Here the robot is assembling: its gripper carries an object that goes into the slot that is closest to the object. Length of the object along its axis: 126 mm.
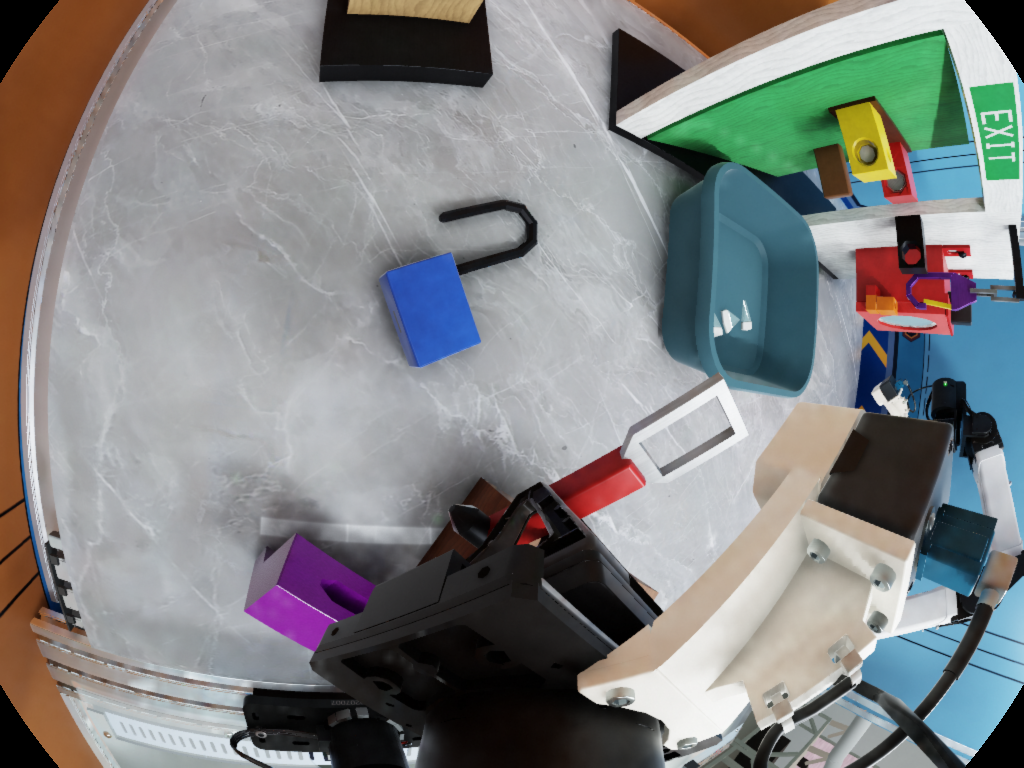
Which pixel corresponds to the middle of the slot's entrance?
[357, 604]
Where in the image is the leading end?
[478, 543]
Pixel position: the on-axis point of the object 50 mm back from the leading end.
[570, 499]
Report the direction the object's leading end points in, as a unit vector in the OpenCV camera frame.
[-0.79, 0.52, 0.33]
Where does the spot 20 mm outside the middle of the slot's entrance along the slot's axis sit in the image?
[379, 591]
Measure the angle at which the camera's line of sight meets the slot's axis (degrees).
44°
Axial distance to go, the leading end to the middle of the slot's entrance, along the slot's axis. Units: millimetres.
88 mm
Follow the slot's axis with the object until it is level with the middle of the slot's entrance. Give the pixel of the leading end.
[363, 614]
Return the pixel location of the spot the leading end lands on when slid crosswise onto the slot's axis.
[470, 531]
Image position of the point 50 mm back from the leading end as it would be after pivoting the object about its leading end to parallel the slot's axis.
[564, 483]
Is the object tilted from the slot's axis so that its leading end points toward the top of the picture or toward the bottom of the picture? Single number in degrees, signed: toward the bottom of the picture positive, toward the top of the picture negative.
-8
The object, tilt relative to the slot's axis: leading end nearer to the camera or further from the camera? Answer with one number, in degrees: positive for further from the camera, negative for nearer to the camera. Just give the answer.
+7
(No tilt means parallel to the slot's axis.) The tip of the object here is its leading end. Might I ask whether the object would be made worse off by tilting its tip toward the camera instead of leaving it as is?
No
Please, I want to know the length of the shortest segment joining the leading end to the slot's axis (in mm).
7 mm
